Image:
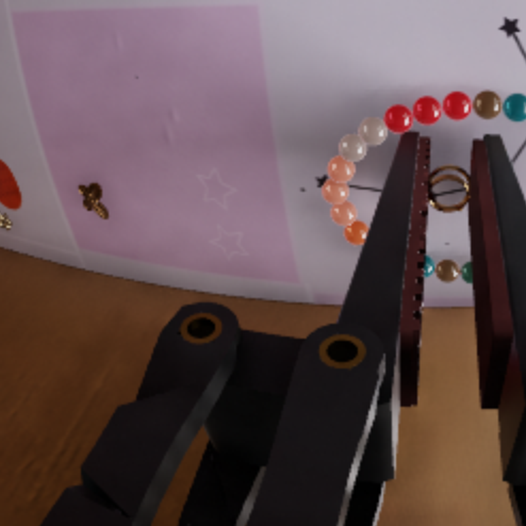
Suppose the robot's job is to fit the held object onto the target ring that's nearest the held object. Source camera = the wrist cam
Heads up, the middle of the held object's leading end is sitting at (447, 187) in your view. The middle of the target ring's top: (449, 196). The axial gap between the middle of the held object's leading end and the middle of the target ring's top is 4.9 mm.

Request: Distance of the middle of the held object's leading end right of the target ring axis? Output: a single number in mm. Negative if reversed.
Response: -0.3
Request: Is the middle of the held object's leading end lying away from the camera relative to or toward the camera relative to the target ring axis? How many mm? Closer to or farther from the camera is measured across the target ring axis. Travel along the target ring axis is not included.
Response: toward, 6.5 mm
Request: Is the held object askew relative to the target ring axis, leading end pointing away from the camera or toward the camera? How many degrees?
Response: away, 22 degrees
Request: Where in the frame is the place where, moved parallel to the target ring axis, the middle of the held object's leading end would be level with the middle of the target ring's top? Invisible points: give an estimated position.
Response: (447, 178)
